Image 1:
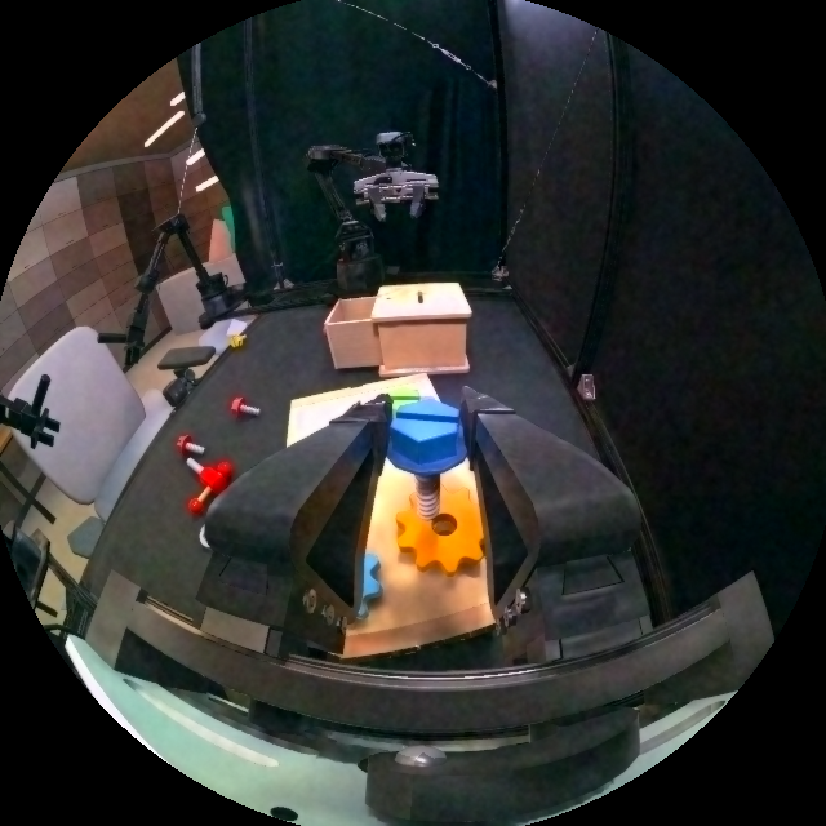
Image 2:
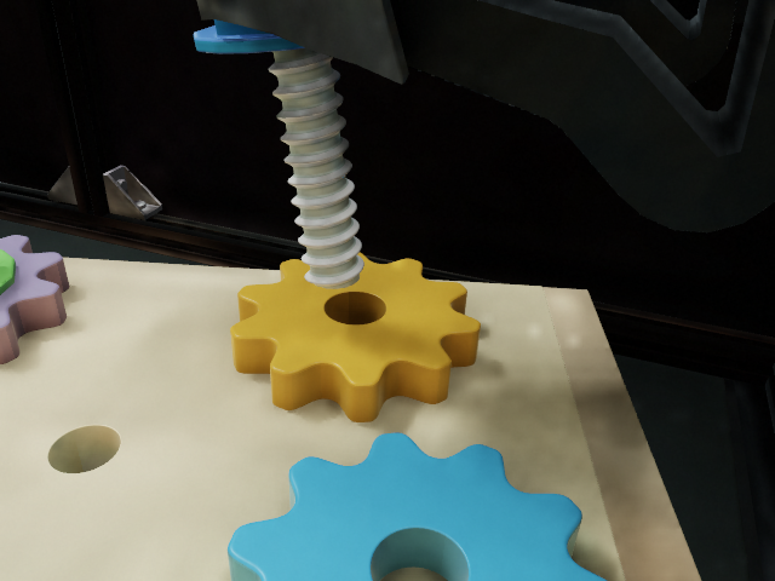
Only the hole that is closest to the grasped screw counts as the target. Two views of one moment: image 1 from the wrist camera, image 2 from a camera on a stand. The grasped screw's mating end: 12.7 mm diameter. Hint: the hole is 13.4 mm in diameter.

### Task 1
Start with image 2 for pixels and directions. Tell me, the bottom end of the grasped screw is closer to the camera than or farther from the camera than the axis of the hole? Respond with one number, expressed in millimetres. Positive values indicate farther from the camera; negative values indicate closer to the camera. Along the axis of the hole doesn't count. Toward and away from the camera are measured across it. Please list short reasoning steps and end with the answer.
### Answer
Image 2: bottom at (332, 279), hole at (355, 307)
Image 1: bottom at (428, 512), hole at (444, 524)
Let g be the gap along the axis, d the offset away from image 2's camera, and s the offset to the right in image 2
s ≈ -4.8 mm
In image 2 it looks 5.4 mm out along the axis: 0.84 g + 0.54 d + 0.01 s = 5.4
In image 1 it looks -8.4 mm across the axis (right is positive): 0.89 d + 0.45 s = -8.4
Solving: g = 11.0 mm, d = -7.0 mm
Answer: -7.0
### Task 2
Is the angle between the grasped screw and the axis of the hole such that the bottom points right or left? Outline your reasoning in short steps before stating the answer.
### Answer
Bottom at (332, 279)
30 mm back along its center line: (309, 131)
If it were straight, that would be at (331, 133)
The difference has a component of 22.2 px left
At about 5.64 px/mm, that's 22.2 / 5.64 = 3.9 mm
Its top leans asin(3.9 / 30) = 7° that way, so its bottom points right
Answer: right
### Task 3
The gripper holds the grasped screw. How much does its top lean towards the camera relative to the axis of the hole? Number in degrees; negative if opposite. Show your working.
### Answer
If it were straight, the grasped screw would be seen about 60° from end-on
It's seen about 63° from end-on
Its top leans 63 - 60 = 3° farther from the camera, so its bottom points closer to the camera
Answer: -3
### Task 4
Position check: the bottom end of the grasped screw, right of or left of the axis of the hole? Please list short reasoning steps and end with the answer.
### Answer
Bottom at (332, 279), hole at (355, 307)
Gap along the axis ≈ 11.0 mm
Pushed straight in, it lands at (332, 325)
Its miss has a component of 22.6 px left
Scale that way ≈ 4.7 px/mm
Offset = 22.6 / 4.7 = 4.8 mm
Answer: left
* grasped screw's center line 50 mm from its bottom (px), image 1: (426, 436)
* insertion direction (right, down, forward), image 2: [-0.04, 0.86, 0.51]
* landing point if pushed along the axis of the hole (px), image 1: (428, 521)
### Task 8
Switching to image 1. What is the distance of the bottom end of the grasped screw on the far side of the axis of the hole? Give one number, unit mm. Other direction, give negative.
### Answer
1.7
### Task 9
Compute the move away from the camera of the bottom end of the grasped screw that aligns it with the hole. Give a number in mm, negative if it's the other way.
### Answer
-1.7
